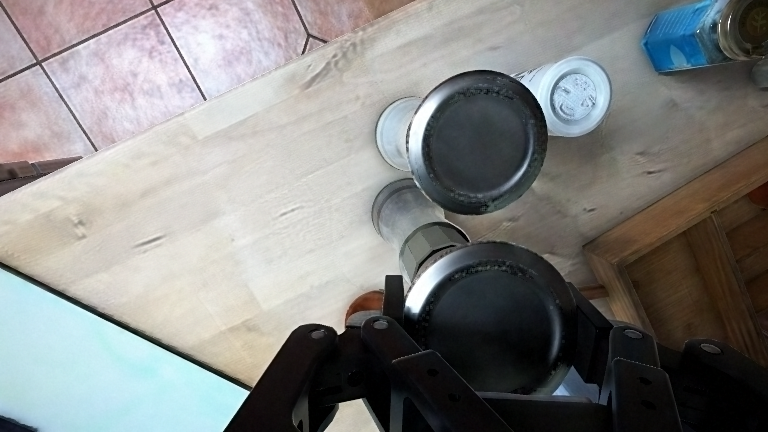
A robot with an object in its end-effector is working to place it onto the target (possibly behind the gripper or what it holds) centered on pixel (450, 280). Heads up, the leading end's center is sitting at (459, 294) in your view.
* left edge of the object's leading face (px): (410, 295)
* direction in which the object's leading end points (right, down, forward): [0.01, -0.03, 1.00]
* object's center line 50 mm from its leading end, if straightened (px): (496, 349)
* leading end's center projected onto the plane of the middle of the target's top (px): (451, 281)
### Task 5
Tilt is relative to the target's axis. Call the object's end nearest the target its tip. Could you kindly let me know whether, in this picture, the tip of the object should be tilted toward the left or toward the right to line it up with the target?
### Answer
The tip should be tilted toward the left.
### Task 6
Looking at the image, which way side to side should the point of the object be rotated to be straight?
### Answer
Left
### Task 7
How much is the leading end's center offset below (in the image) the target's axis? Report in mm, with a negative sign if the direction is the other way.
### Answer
1
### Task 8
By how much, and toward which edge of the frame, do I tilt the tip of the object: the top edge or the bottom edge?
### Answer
12° toward the top edge
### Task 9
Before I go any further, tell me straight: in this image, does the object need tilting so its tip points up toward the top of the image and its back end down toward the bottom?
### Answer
Yes
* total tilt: 13 degrees
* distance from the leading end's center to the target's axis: 1 mm
